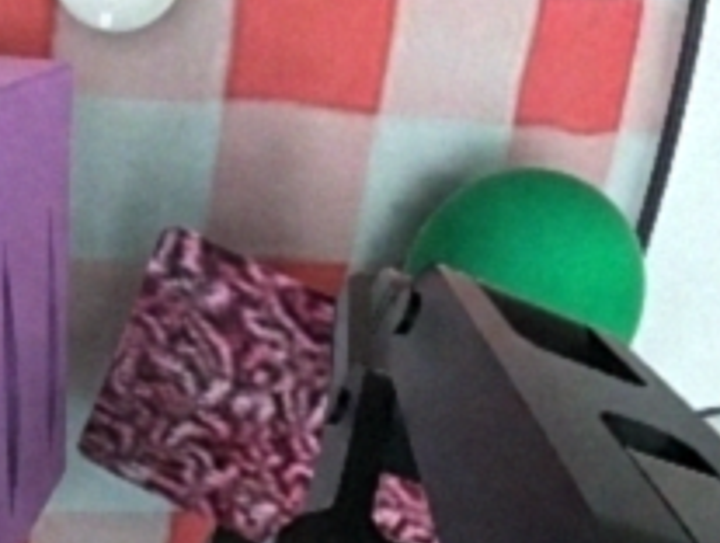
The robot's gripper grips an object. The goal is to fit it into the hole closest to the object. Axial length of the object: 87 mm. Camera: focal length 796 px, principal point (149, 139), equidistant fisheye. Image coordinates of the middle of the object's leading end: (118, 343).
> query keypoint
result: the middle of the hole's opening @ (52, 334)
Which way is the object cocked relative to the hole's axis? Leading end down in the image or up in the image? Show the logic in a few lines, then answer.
Leading end at (118, 343)
30 mm back along its center line: (257, 411)
If it were straight, that would be at (272, 365)
The difference has a component of 47.7 px down in the image
At about 5.23 px/mm, that's 47.7 / 5.23 = 9.1 mm
Its rear end leans asin(9.1 / 30) = 18° that way, so its leading end points up in the image
Final answer: up
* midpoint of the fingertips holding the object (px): (323, 443)
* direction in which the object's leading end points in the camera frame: [-0.89, -0.40, 0.23]
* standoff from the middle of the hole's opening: 13.4 mm
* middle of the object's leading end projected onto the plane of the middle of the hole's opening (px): (53, 332)
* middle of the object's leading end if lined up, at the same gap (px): (117, 345)
